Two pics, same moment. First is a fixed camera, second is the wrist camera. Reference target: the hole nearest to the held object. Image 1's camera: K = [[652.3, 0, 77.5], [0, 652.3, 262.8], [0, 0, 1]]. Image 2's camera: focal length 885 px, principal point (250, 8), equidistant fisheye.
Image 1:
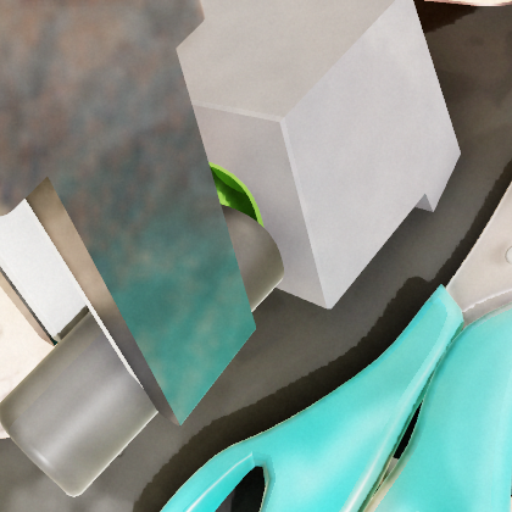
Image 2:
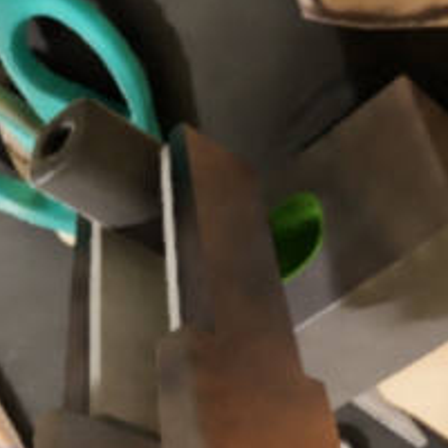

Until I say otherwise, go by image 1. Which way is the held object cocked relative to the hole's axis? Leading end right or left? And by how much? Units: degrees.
Right, 1°
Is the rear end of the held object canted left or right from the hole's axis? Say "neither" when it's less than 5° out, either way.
neither
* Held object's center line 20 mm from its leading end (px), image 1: (160, 320)
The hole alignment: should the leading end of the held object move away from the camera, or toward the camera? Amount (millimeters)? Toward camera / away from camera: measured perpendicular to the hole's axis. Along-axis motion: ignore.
Away, 3.4 mm
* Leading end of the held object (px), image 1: (238, 239)
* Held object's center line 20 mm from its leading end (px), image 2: (171, 205)
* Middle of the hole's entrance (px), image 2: (282, 241)
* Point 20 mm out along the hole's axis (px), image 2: (215, 199)
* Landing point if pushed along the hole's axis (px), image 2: (251, 252)
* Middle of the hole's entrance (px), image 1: (210, 200)
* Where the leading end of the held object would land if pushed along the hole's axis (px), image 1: (251, 224)
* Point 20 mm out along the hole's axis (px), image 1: (136, 278)
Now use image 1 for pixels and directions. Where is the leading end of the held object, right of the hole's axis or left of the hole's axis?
Right
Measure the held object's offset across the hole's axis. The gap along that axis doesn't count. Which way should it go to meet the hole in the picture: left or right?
Left
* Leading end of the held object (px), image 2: (239, 244)
